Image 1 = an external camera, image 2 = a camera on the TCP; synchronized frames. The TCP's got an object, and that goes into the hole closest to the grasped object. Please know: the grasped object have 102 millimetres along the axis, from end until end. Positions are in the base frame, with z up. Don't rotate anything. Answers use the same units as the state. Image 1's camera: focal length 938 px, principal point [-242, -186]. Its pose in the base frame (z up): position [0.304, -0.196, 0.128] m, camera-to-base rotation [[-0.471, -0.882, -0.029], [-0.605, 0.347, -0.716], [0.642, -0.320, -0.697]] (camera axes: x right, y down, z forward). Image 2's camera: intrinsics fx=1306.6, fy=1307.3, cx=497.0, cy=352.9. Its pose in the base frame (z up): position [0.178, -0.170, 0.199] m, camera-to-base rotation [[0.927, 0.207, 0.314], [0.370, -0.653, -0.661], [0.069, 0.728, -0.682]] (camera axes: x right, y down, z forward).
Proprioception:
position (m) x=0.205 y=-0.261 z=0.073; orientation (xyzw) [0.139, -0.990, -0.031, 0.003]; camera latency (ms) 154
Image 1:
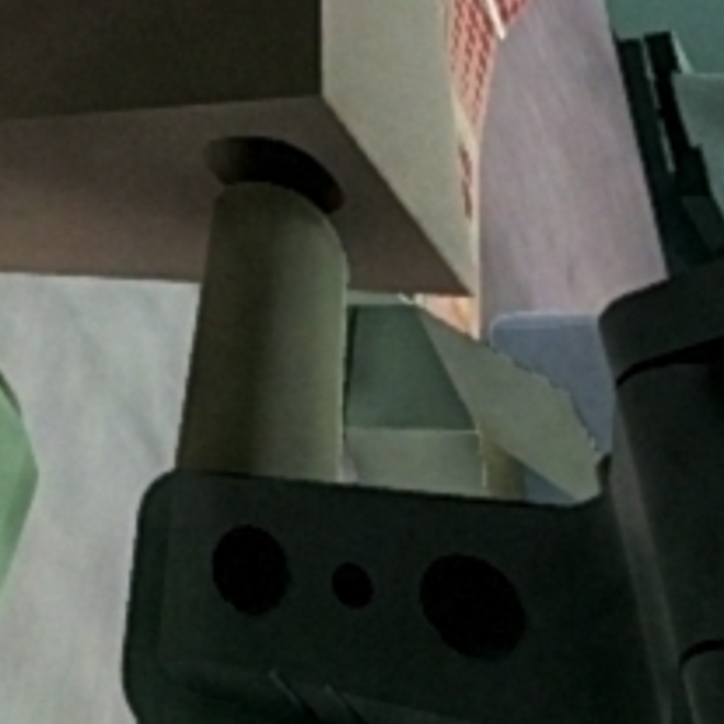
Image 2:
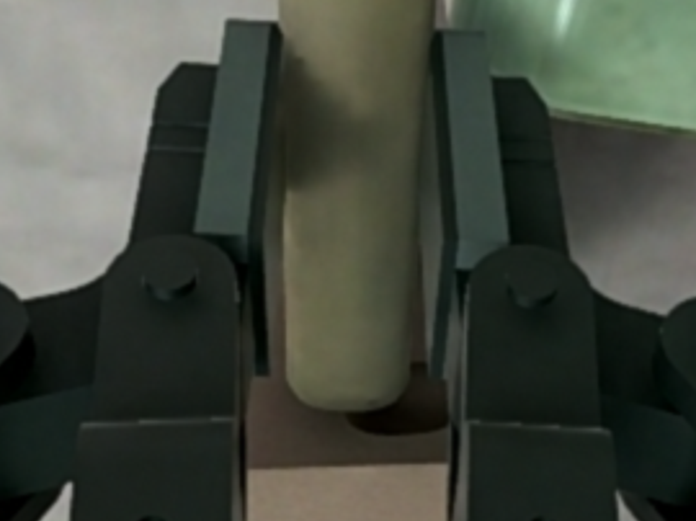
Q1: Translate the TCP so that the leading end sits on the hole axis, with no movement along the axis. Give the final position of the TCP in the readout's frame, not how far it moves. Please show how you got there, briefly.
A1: Now at x=0.205 y=-0.261 z=0.073
Move by x=0.008 y=0.003 z=0.003
x: 0.205 + 0.008 = 0.213
y: -0.261 + 0.003 = -0.258
z: 0.073 + 0.003 = 0.076
=> x=0.213 y=-0.258 z=0.076
